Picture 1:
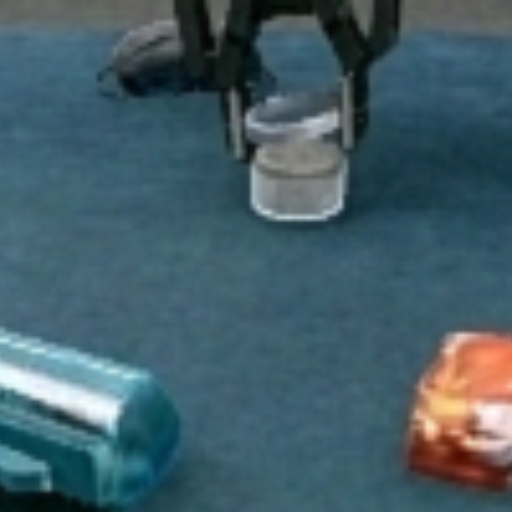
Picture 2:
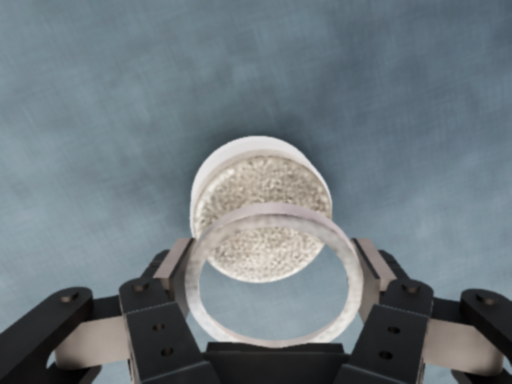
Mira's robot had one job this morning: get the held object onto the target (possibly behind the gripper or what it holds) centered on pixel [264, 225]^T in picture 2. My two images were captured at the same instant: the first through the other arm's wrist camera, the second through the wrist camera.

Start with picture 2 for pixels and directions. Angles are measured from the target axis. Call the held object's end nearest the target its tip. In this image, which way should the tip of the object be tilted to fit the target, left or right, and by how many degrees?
Left, 10 degrees
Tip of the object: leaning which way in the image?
Right
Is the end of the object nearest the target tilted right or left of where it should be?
right
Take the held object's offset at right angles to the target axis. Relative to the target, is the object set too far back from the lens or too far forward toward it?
Too far back from the lens, 12 mm.
